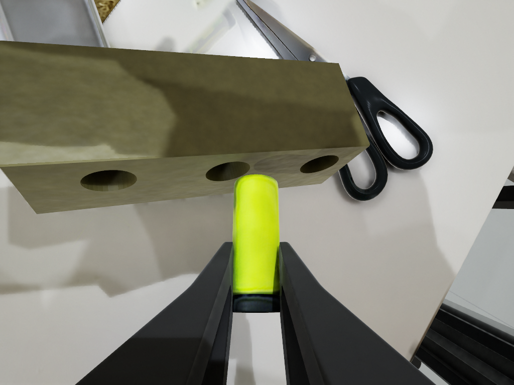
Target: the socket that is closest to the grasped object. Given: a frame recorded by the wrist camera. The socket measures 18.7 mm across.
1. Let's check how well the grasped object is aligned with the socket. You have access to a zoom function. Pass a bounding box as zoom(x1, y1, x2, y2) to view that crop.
zoom(140, 90, 390, 340)
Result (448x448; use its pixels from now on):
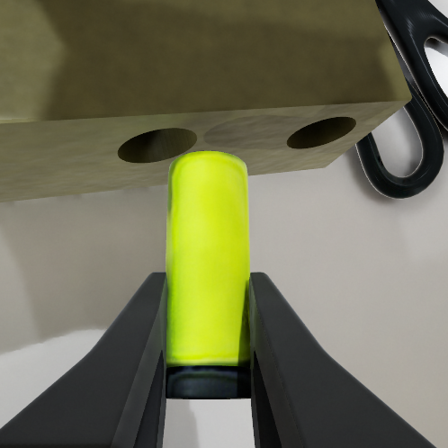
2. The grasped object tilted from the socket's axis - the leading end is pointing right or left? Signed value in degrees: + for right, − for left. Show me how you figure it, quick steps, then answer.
Leading end at (208, 164)
30 mm back along its center line: (207, 302)
If it were straight, that would be at (242, 299)
The difference has a component of 34.1 px left
At about 4.94 px/mm, that's 34.1 / 4.94 = 6.9 mm
Its back end leans asin(6.9 / 30) = 13° that way, so its leading end points right
Answer: 13
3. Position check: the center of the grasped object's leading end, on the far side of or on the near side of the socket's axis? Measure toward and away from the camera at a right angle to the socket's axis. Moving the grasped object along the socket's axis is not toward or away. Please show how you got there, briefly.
Leading end at (208, 164), socket at (157, 146)
Gap along the axis ≈ 8.6 mm
Pushed straight in, it lands at (199, 129)
Its miss has a component of 7.1 px to the near side
Scale that way ≈ 1.72 px/mm
Offset = 7.1 / 1.72 = 4.1 mm
Answer: near side
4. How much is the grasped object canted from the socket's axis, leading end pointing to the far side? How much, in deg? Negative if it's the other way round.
3
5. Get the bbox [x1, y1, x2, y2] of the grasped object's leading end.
[169, 148, 246, 179]
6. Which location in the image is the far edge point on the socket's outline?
(162, 160)
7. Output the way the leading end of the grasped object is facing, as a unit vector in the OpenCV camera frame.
[0.00, -0.93, 0.36]
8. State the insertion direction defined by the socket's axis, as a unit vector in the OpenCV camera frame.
[-0.23, -0.92, 0.31]
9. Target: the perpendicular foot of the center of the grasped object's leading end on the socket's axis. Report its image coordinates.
(165, 181)
